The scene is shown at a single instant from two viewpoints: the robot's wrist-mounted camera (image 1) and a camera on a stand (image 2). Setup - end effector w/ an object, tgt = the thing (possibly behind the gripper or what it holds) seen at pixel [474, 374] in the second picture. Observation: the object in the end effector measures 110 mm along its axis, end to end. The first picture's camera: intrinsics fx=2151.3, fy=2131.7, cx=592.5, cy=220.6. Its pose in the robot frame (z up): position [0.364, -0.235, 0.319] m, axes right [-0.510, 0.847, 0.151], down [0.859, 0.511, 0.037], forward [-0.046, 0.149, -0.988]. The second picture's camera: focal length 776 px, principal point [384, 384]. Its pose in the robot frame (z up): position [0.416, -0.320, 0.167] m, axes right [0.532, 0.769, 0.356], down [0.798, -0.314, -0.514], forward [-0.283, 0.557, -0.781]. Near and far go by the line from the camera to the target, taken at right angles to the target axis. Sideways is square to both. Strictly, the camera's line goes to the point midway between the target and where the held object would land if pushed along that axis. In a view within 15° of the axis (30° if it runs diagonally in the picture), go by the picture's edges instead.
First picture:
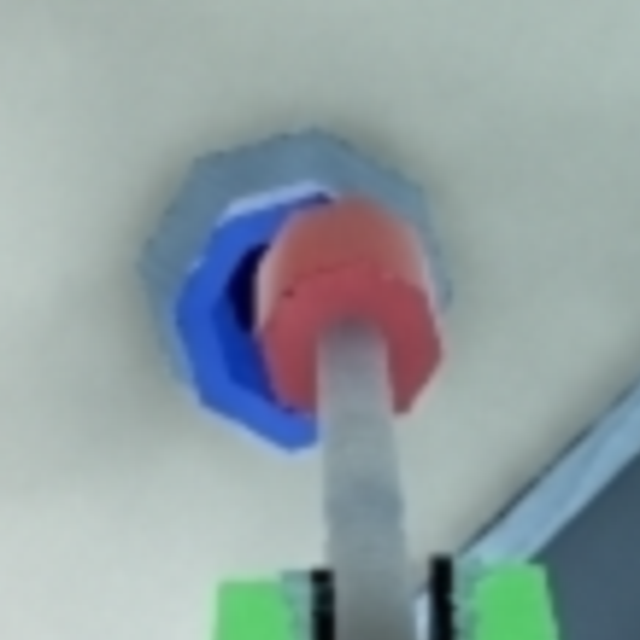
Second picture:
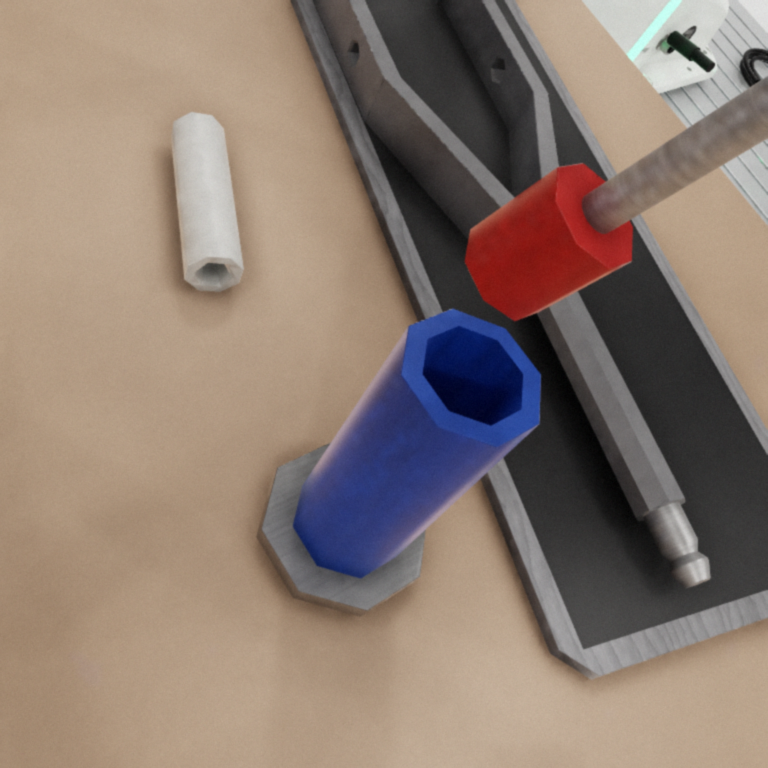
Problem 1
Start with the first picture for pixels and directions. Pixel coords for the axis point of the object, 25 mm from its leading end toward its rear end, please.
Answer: [352, 362]
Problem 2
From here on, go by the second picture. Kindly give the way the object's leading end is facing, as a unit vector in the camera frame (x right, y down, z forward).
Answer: [-0.59, 0.33, 0.74]
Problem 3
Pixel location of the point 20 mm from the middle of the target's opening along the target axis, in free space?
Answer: [524, 315]
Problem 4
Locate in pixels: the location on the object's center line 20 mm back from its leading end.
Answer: [591, 217]
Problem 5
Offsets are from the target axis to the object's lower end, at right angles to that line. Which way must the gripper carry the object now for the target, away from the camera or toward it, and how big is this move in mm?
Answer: Toward the camera, 2.7 mm.
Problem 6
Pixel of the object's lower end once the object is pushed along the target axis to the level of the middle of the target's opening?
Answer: [450, 342]
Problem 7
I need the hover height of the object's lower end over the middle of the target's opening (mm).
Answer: 22.6 mm
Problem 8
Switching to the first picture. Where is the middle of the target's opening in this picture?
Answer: [306, 322]
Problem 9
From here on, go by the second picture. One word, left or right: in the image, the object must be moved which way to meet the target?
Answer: right
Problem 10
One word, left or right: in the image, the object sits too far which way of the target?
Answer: left
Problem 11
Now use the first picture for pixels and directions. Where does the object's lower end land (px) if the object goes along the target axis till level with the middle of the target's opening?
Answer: [338, 264]
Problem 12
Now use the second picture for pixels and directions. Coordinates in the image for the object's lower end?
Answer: [503, 272]
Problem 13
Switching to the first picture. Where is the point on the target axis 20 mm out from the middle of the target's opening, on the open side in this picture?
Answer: [309, 337]
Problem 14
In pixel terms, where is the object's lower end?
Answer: [345, 275]
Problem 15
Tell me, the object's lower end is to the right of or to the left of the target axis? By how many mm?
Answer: Right, 3.9 mm
